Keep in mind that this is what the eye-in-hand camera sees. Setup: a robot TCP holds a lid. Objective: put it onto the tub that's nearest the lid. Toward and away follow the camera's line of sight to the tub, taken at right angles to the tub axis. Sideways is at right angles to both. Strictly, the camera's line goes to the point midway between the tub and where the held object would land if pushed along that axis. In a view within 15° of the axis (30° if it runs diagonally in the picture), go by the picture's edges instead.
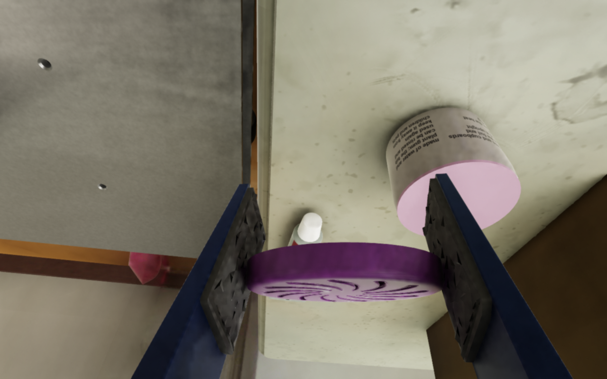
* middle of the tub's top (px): [456, 204]
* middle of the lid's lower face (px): [341, 267]
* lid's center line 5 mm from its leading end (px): [341, 282]
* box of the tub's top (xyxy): [397, 161, 520, 237]
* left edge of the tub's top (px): [397, 216]
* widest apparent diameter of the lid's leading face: 193 px
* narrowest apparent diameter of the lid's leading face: 40 px
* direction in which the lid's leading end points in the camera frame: [0.02, -0.91, 0.42]
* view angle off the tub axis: 53.1°
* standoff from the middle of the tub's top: 50.3 mm
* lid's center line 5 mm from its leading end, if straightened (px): [341, 281]
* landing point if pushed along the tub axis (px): [335, 165]

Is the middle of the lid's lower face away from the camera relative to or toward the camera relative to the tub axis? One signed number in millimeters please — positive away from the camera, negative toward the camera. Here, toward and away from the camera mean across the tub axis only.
-44.3

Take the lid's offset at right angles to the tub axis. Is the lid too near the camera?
Yes

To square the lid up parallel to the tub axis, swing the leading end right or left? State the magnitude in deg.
left, 5.6°

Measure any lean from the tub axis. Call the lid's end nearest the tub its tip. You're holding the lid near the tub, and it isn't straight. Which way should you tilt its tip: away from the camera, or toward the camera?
away

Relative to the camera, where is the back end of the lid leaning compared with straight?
Away from the camera

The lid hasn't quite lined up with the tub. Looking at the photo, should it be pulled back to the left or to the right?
It should be pulled back to the right.

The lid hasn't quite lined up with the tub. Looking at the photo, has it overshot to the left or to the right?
It has overshot to the left.
